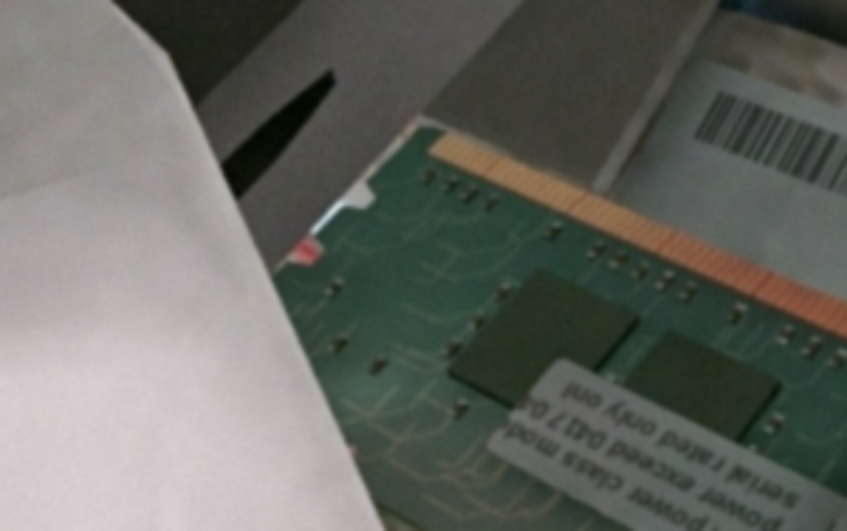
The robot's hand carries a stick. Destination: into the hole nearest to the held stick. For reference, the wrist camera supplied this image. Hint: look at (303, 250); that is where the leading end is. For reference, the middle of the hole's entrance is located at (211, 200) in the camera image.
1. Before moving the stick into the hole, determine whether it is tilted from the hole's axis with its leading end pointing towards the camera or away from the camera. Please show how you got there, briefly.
Leading end at (303, 250)
30 mm back along its center line: (605, 403)
If it were straight, that would be at (619, 403)
The difference has a component of 11.6 px towards the camera
At about 5.71 px/mm, that's 11.6 / 5.71 = 2.0 mm
Its rear end leans asin(2.0 / 30) = 4° that way, so its leading end points away from the camera
Answer: Away
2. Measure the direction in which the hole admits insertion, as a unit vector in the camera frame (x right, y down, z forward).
[-0.80, -0.31, 0.51]
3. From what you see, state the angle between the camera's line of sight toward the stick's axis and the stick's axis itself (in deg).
52°
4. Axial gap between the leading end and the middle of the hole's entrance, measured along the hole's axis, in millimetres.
10.3 mm
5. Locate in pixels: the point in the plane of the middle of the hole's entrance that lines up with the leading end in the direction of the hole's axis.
(209, 205)
